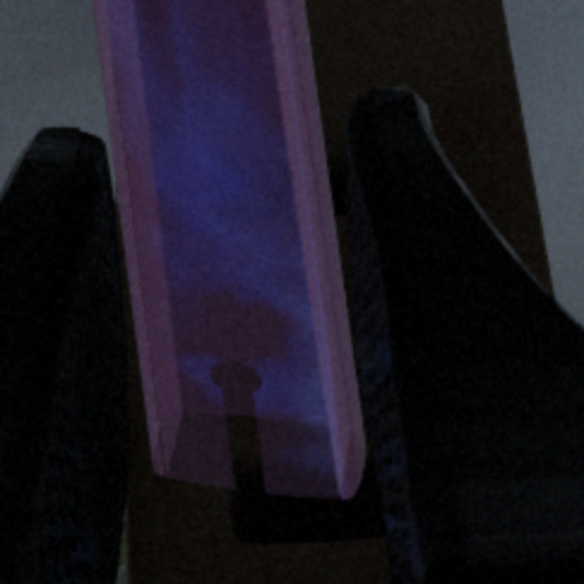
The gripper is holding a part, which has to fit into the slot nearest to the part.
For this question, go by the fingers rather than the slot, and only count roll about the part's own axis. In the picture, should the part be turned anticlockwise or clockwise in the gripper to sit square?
anticlockwise
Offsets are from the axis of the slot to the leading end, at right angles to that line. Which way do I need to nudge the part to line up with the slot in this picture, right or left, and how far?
Right, 7 mm
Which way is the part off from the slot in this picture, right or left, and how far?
Left, 7 mm
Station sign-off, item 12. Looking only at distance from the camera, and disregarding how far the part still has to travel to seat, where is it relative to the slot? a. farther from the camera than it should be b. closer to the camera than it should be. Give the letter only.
a
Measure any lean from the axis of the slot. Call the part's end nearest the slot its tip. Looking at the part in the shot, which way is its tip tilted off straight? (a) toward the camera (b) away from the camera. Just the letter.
a
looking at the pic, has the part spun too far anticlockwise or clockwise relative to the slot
clockwise
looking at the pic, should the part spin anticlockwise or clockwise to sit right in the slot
anticlockwise
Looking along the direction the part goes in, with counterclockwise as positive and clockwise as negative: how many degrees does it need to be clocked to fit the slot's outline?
14°
